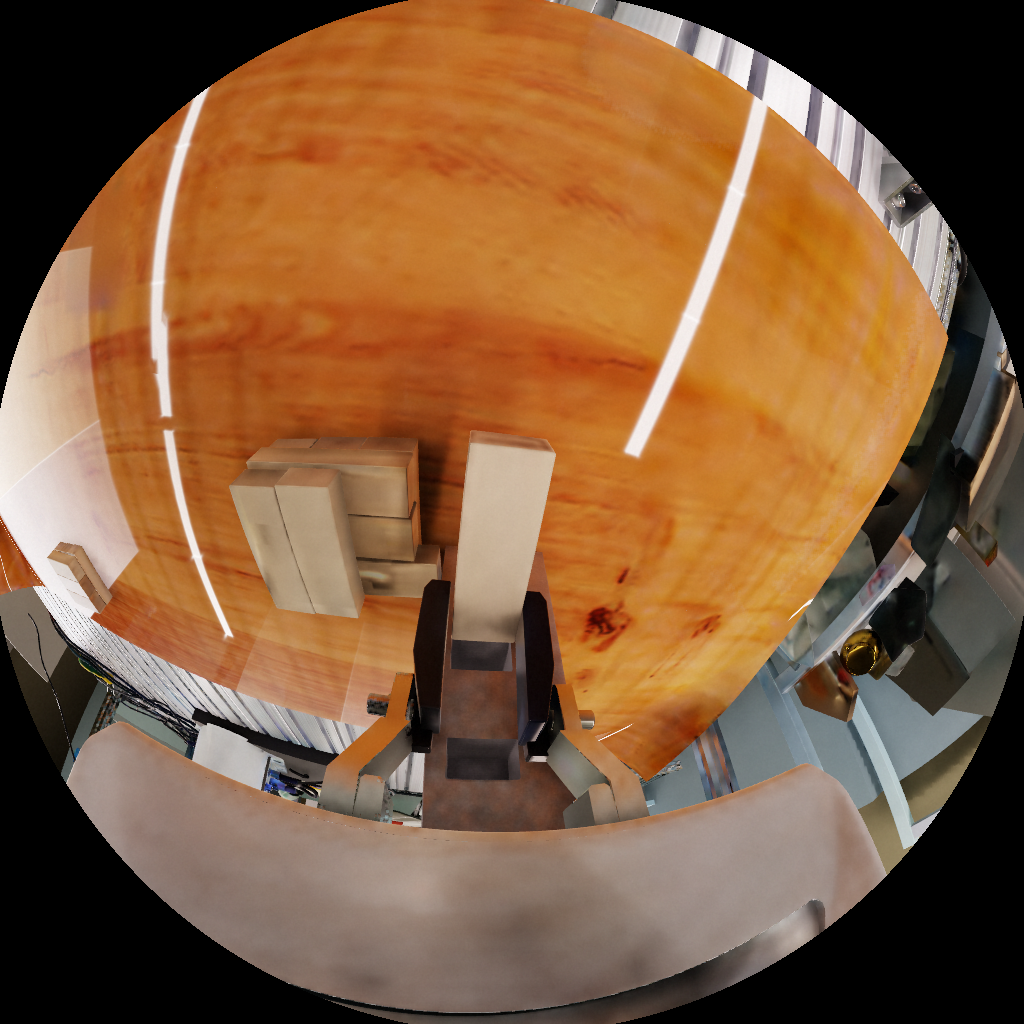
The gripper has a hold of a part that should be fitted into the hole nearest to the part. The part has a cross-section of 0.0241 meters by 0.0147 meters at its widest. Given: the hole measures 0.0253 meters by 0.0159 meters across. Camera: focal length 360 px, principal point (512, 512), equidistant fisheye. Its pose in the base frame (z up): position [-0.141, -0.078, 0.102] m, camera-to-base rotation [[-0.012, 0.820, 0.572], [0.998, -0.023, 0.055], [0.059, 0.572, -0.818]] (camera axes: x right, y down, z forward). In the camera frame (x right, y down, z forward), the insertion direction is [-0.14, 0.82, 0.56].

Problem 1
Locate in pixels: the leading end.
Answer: (482, 628)
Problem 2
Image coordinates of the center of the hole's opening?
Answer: (481, 654)
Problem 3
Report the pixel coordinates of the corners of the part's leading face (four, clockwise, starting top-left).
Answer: (452, 613), (511, 617), (514, 643), (451, 640)
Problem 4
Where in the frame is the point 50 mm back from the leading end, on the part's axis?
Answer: (499, 516)
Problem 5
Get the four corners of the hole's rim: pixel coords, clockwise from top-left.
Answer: (451, 637), (510, 640), (512, 671), (449, 668)
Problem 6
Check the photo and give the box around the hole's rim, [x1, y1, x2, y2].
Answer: [449, 637, 512, 671]
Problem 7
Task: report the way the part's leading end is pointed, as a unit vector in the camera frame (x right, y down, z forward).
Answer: [-0.15, 0.88, 0.44]
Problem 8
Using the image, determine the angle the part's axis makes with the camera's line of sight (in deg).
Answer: 44.7°
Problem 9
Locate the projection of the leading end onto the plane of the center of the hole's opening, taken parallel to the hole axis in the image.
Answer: (480, 647)
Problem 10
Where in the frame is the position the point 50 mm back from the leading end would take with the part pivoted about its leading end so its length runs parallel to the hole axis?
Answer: (496, 528)
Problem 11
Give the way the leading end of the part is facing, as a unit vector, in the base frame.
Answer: [0.98, -0.15, 0.14]
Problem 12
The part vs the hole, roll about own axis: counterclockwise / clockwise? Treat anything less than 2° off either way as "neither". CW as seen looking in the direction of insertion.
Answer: neither
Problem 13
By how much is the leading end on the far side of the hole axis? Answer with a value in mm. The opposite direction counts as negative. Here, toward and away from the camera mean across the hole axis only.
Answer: 3
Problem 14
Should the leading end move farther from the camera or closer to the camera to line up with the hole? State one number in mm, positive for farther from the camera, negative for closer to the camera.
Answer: -3
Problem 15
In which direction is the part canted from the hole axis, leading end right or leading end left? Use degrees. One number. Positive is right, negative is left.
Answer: -0.6
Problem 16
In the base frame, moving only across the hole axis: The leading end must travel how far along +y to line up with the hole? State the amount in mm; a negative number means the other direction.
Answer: 0
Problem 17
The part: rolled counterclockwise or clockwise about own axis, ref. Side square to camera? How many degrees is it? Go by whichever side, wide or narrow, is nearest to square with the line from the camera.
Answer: counterclockwise, 7.4°
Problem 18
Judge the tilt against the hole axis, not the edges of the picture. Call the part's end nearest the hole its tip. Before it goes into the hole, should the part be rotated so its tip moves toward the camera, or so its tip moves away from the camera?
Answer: It should be rotated so its tip moves away from the camera.
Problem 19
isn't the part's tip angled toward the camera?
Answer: yes
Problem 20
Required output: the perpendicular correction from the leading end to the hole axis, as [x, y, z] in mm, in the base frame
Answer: [0.1, 0.4, 3.5]
